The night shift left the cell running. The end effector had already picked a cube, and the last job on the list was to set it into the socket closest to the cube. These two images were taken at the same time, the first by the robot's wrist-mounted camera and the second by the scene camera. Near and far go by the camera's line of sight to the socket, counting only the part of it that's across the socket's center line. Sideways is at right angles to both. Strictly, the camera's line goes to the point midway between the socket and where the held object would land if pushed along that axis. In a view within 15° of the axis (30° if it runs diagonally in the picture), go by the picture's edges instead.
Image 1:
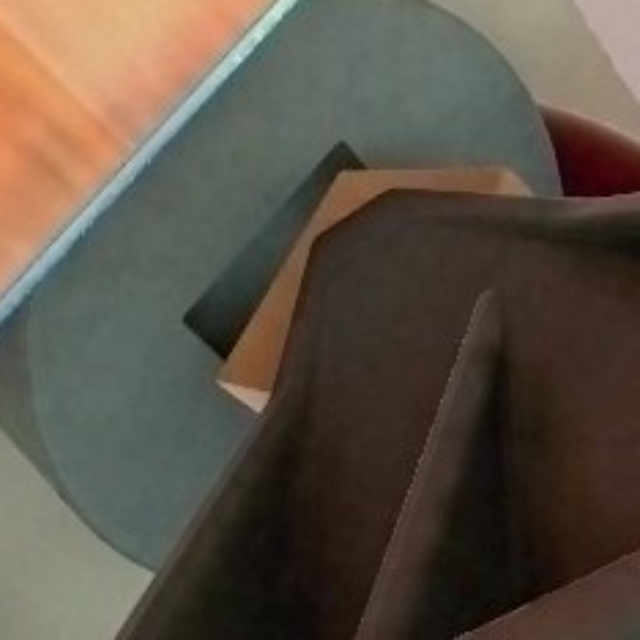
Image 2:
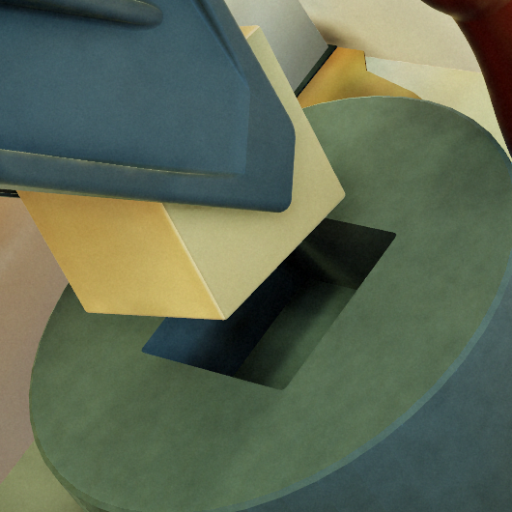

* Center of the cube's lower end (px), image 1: [362, 339]
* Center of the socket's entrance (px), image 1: [332, 300]
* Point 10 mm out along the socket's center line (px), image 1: [375, 324]
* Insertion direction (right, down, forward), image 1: [-0.58, -0.23, 0.78]
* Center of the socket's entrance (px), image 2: [267, 292]
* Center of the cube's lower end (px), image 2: [216, 254]
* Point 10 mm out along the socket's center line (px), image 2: [235, 248]
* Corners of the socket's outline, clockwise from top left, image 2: [253, 202], [398, 233], [283, 391], [139, 351]
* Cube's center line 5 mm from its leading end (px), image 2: [201, 226]
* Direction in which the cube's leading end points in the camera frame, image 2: [0.38, 0.81, 0.45]
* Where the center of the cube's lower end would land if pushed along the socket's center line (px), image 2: [253, 305]
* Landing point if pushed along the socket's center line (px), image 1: [314, 311]
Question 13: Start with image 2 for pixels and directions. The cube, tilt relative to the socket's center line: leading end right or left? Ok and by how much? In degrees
Left, 6.7°
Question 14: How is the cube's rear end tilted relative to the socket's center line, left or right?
Right
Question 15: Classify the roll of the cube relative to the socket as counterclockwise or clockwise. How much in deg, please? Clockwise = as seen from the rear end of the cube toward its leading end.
Counterclockwise, 5.0°
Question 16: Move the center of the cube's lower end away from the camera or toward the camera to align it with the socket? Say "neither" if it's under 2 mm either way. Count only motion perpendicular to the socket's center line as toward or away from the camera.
neither
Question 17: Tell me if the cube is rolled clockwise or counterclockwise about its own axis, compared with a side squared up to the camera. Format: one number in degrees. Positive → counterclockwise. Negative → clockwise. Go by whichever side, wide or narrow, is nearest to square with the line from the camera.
36.0
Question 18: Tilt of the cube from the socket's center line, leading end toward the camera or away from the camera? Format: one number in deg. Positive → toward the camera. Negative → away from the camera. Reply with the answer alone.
11.1
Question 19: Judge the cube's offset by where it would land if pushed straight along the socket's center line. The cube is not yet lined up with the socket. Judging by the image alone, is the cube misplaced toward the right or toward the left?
Toward the left
